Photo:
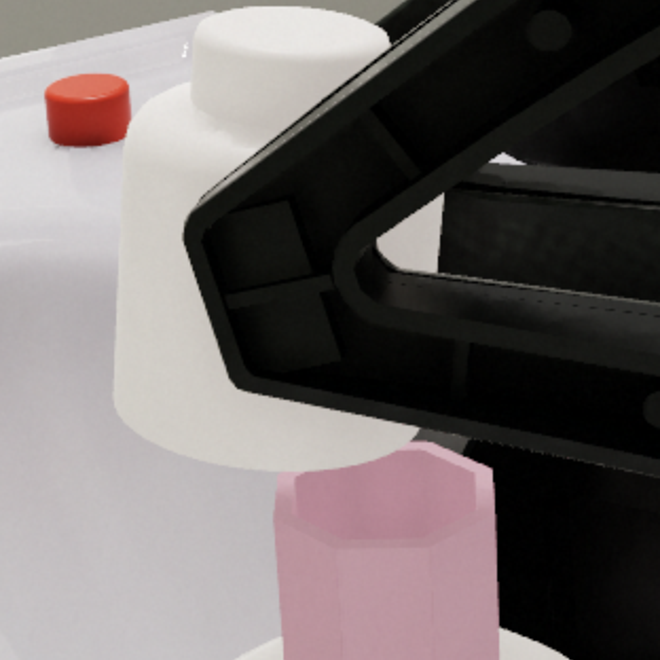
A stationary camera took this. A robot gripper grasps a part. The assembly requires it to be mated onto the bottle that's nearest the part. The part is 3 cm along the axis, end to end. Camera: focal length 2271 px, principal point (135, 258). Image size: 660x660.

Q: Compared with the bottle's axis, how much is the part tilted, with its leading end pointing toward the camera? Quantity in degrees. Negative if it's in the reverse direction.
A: +3
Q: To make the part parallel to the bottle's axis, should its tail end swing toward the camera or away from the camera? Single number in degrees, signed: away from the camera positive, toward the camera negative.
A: -3
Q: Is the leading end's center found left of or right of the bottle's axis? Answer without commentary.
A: left
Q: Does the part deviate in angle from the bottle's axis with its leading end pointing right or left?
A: left
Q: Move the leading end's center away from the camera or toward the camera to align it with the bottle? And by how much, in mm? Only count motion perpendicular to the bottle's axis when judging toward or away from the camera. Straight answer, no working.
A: away, 4.2 mm
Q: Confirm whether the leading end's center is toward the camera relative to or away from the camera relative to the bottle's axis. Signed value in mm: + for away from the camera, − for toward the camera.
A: -4.2
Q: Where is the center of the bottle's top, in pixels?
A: (385, 493)
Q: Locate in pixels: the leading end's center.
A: (267, 402)
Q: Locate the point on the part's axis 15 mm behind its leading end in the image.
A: (280, 218)
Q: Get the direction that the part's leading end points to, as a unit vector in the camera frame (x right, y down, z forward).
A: [-0.04, 0.93, 0.35]
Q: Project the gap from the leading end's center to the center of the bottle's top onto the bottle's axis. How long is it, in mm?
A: 10.7 mm
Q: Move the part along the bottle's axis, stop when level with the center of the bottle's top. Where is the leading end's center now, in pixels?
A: (276, 525)
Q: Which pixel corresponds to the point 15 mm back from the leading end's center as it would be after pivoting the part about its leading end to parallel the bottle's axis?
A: (254, 221)
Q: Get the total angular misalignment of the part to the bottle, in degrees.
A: 8°
